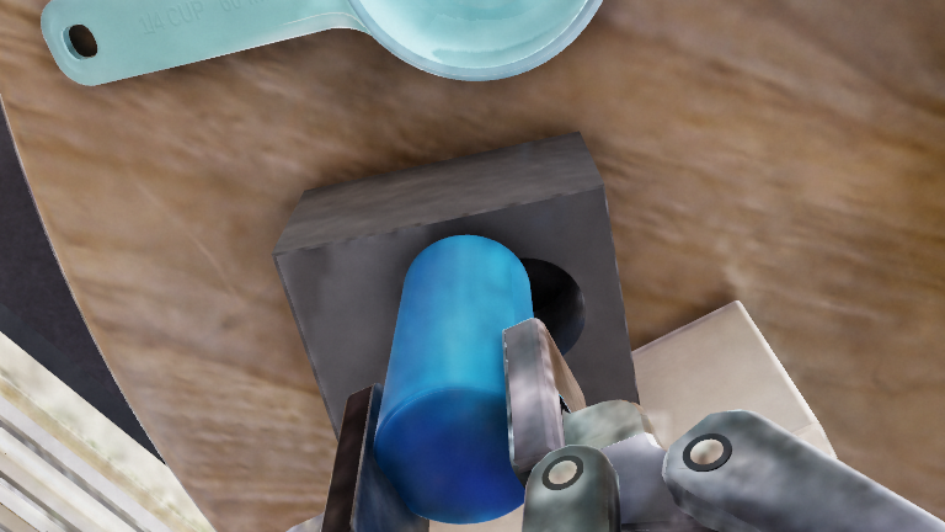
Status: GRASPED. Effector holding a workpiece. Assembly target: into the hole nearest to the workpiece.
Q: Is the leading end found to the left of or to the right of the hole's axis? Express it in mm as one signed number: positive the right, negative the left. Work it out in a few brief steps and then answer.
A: Leading end at (467, 291), hole at (522, 315)
Gap along the axis ≈ 2.1 mm
Pushed straight in, it lands at (466, 287)
Its miss has a component of 53.6 px to the left
Scale that way ≈ 4.26 px/mm
Offset = 53.6 / 4.26 = 12.6 mm
Answer: -12.6
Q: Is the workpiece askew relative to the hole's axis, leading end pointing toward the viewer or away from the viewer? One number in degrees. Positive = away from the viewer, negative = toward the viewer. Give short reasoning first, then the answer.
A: If it were straight, the workpiece would be seen about 27° from end-on
It's seen about 28° from end-on
Its tail end leans 28 - 27 = 1° away from the viewer, so its leading end points toward the viewer
Answer: -1
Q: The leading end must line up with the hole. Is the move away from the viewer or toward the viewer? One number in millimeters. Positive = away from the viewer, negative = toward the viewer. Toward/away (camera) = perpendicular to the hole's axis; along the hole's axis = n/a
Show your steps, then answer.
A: Leading end at (467, 291), hole at (522, 315)
Gap along the axis ≈ 2.1 mm
Pushed straight in, it lands at (466, 287)
Its miss has a component of 31.9 px toward the viewer
Scale that way ≈ 3.79 px/mm
Offset = 31.9 / 3.79 = 8.4 mm
Answer: 8.4
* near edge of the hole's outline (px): (519, 258)
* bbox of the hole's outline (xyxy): [460, 258, 585, 369]
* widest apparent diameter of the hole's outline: 126 px
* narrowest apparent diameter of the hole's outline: 111 px
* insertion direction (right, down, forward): [-0.01, -0.42, 0.91]
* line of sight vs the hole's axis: 28°
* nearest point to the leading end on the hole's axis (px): (523, 319)
